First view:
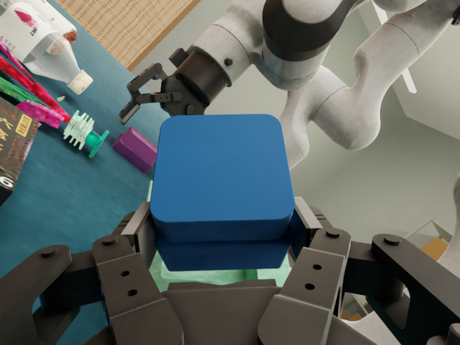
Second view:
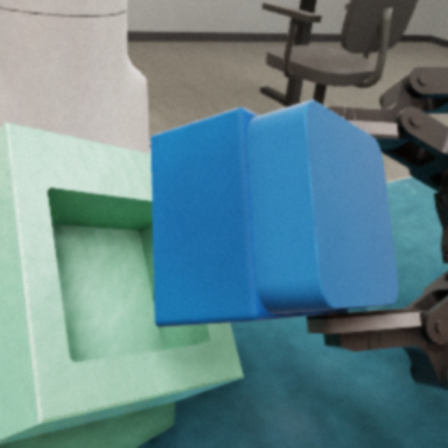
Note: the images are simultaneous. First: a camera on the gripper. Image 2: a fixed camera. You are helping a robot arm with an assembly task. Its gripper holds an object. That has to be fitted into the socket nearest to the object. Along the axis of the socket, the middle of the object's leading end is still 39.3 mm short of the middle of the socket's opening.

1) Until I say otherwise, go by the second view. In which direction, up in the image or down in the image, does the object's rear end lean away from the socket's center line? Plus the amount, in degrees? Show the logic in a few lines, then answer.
Leading end at (213, 234)
50 mm back along its center line: (330, 214)
If it were straight, that would be at (314, 176)
The difference has a component of 40.9 px down in the image
At about 2.98 px/mm, that's 40.9 / 2.98 = 13.7 mm
Its rear end leans asin(13.7 / 50) = 16° that way, so its leading end points up in the image
Answer: Down, 16°
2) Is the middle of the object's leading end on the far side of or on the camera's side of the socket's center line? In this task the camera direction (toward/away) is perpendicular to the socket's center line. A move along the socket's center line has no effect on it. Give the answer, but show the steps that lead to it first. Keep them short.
The second view: leading end at (213, 234), socket at (134, 270)
The first view: leading end at (223, 218), socket at (211, 236)
Let g be the gap along the axis, d the offset away from the second view's camera, and s the offset downward in the second view
s ≈ 3.9 mm
In the second view it looks 31.7 mm out along the axis: 0.66 g + 0.75 d - 0.01 s = 31.7
In the first view it looks 13.5 mm out along the axis: 0.52 g - 0.6 d - 0.6 s = 13.5
Solving: g = 39.3 mm, d = 7.7 mm
Answer: Far side
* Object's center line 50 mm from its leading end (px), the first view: (222, 173)
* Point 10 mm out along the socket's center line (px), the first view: (214, 229)
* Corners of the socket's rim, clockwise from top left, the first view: (170, 195), (250, 204), (258, 284), (160, 278)
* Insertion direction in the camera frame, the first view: [-0.25, 0.64, 0.72]
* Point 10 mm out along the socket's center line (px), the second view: (149, 261)
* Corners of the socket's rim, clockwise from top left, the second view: (46, 186), (179, 204), (211, 342), (70, 362)
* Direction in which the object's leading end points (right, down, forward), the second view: [-0.84, 0.17, 0.51]
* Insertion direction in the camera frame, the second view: [-0.73, 0.43, 0.53]
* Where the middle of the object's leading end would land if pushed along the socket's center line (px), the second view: (151, 271)
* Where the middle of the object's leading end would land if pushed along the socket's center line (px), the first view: (210, 247)
